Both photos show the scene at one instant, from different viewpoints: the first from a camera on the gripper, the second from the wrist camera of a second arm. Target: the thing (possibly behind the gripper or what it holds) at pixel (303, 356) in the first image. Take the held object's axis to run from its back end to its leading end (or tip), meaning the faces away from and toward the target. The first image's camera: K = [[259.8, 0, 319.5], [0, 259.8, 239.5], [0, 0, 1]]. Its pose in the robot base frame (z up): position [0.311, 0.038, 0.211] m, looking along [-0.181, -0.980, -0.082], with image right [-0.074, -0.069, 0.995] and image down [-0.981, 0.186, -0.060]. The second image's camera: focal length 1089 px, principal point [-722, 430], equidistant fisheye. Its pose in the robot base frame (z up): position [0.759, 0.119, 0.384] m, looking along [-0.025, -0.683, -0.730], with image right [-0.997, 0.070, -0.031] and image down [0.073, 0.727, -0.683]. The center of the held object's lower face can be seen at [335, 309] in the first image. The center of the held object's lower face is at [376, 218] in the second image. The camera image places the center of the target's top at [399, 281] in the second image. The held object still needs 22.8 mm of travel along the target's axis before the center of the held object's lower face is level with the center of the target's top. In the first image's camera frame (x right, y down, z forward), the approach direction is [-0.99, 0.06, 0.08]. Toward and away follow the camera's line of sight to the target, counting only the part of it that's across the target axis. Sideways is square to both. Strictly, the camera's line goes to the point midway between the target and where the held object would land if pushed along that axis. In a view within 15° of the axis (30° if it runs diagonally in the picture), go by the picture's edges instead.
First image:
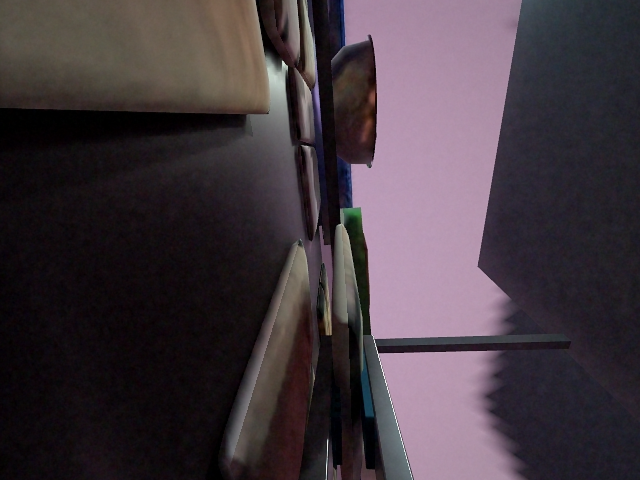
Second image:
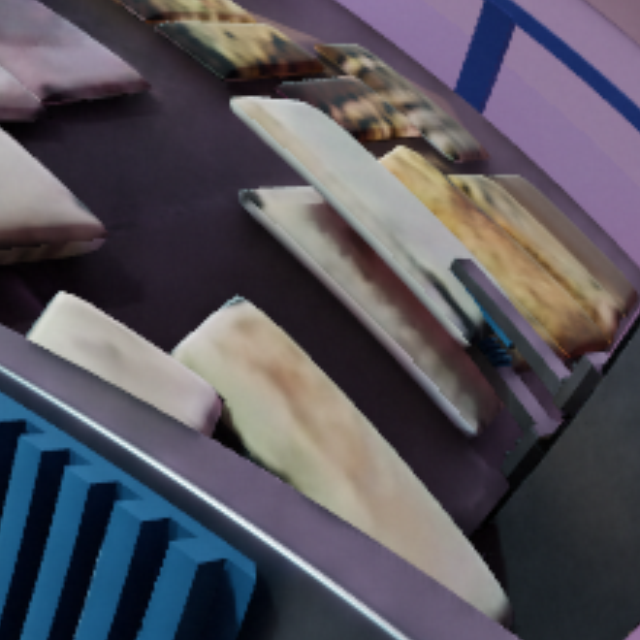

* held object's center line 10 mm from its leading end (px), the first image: [349, 308]
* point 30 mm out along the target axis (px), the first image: [348, 355]
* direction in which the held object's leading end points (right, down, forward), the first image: [-1.00, 0.04, 0.08]
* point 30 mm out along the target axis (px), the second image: [426, 234]
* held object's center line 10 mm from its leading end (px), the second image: [385, 201]
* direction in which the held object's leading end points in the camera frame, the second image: [0.01, 0.68, 0.73]
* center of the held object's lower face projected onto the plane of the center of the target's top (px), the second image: [355, 254]
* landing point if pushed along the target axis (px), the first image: [303, 310]
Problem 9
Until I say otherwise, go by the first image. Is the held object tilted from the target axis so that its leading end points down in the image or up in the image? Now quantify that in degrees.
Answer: up, 1.0 degrees
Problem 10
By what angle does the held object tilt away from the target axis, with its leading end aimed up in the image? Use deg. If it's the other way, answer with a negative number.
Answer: 1.0
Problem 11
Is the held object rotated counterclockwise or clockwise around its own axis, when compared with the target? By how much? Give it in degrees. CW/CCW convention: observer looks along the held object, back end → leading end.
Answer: clockwise, 6.0 degrees
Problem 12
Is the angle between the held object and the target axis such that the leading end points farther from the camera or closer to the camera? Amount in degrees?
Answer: closer, 0.6 degrees
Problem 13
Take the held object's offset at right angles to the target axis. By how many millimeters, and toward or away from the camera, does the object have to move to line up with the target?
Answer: 5 mm toward the camera.
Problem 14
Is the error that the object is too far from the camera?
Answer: Yes
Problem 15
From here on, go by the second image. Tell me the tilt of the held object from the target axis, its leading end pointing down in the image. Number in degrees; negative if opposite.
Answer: -0.5
